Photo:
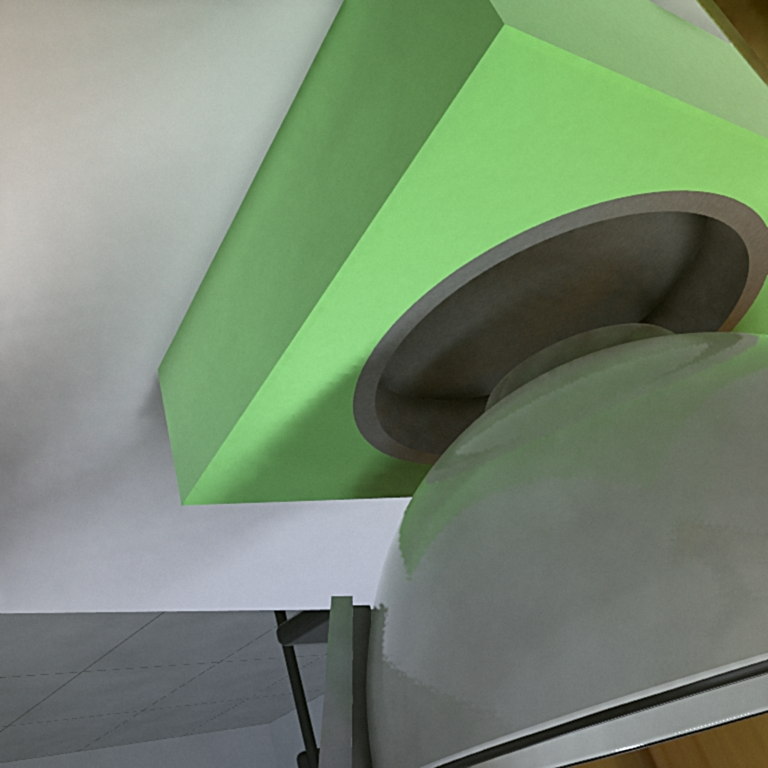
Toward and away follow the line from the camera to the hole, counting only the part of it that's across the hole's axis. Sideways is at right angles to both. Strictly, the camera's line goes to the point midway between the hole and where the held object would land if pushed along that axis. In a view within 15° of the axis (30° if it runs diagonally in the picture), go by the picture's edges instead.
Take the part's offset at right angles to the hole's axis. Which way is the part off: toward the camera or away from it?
Away from the camera, 8.8 mm.

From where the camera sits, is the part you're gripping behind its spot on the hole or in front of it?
Behind

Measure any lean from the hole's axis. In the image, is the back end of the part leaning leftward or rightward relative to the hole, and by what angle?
Leftward, 3°

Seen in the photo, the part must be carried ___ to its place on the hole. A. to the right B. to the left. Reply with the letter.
B
